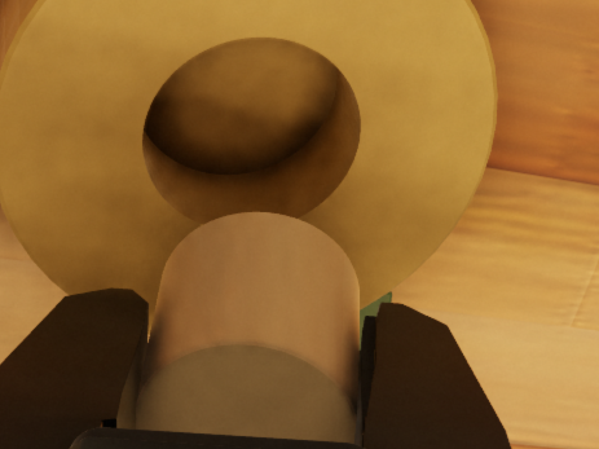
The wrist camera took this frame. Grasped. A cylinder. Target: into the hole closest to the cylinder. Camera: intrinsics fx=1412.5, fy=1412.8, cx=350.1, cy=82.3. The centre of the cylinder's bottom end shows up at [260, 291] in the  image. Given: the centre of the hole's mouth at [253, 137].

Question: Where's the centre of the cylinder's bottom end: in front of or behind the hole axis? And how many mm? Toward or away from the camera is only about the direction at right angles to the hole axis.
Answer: behind, 16 mm

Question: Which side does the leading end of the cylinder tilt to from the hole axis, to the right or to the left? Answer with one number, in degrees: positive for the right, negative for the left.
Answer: 13.2

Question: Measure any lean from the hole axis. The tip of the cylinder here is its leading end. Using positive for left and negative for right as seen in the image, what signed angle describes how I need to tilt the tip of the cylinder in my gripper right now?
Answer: 13.2°
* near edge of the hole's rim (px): [225, 42]
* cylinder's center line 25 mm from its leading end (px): [248, 409]
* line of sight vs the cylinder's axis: 37.8 degrees
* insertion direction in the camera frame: [-0.22, -0.44, 0.87]
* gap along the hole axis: 16 mm
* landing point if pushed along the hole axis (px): [244, 232]
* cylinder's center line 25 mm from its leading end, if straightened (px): [291, 401]
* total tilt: 13.2 degrees
